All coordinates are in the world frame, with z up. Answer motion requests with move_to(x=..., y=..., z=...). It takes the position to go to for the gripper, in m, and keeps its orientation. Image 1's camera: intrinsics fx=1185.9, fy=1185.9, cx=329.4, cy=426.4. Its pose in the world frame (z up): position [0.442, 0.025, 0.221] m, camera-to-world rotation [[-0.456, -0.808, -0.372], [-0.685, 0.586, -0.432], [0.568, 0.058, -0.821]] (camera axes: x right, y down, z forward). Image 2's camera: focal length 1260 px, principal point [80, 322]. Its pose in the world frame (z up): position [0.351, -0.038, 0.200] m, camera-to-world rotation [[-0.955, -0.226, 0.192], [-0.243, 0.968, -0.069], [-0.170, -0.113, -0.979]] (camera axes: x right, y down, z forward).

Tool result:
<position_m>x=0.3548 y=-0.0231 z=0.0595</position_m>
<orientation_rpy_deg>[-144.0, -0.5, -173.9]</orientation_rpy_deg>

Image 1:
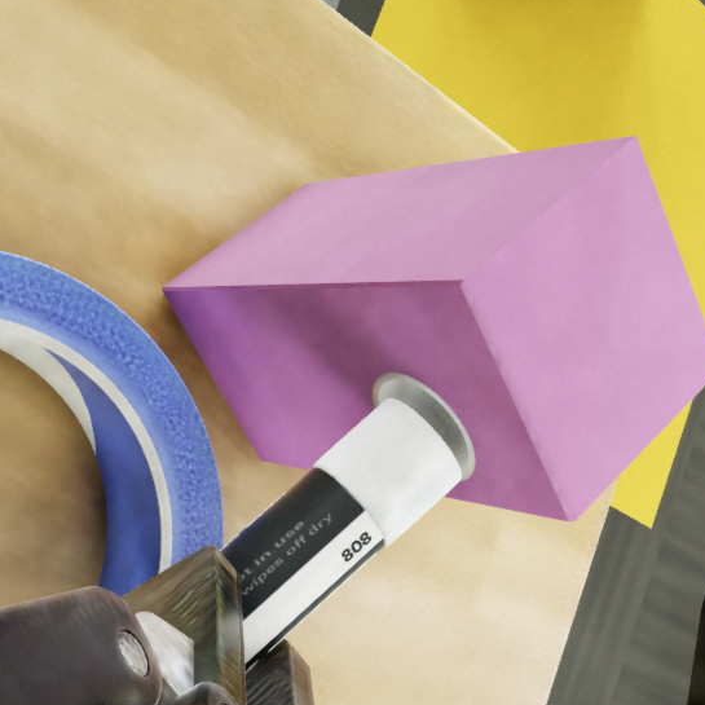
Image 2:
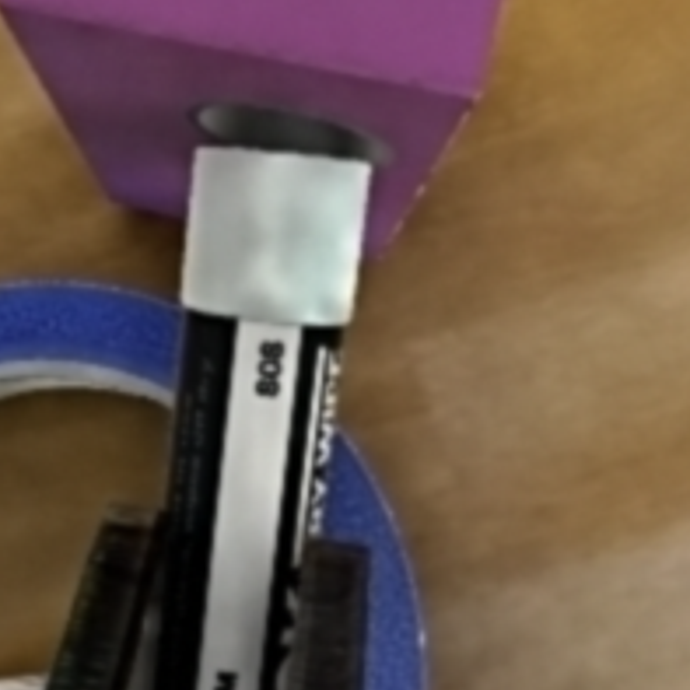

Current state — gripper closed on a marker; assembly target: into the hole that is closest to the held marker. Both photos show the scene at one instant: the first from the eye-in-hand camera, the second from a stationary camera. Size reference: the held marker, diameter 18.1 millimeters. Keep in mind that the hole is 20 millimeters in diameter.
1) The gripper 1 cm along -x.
move_to(x=0.3448, y=-0.0231, z=0.0595)
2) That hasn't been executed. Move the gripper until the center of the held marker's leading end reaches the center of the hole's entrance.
move_to(x=0.3548, y=-0.0259, z=0.0562)
